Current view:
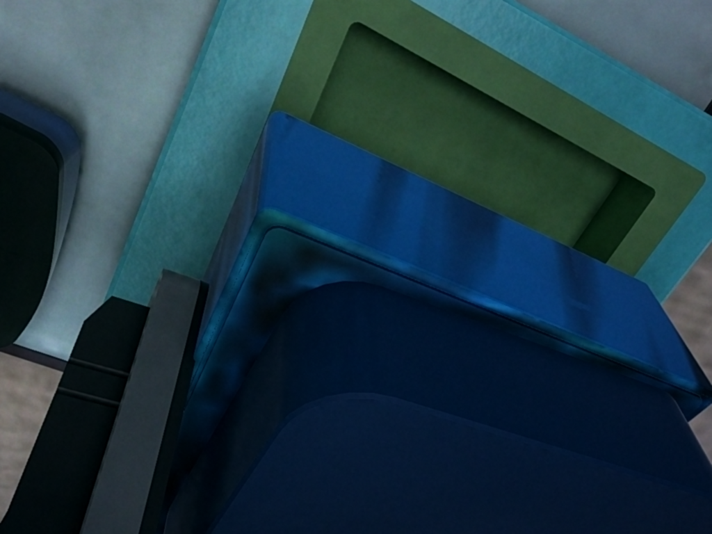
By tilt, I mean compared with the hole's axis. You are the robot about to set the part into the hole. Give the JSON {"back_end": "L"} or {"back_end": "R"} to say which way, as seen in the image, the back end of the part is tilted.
{"back_end": "L"}
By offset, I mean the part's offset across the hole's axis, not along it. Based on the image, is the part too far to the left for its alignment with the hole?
Yes
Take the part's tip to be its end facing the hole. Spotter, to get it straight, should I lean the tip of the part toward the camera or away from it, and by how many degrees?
Away from the camera, 11.4°
